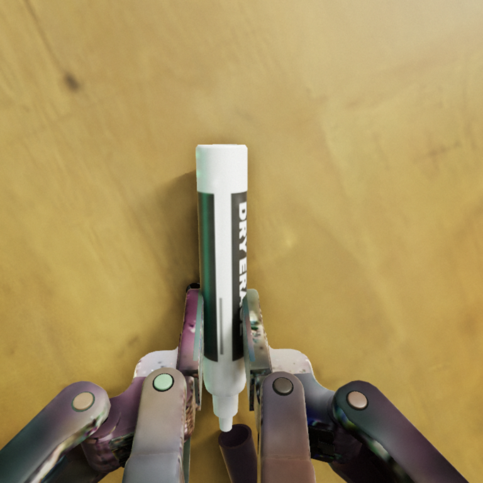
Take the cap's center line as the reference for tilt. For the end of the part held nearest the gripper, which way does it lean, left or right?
right
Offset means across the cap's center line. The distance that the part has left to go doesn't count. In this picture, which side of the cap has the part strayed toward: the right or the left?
It has strayed toward the left.
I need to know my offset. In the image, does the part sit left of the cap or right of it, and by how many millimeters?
Left of it, 2.6 mm
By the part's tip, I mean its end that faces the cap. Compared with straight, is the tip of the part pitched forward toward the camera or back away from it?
The tip is pitched back away from the camera.
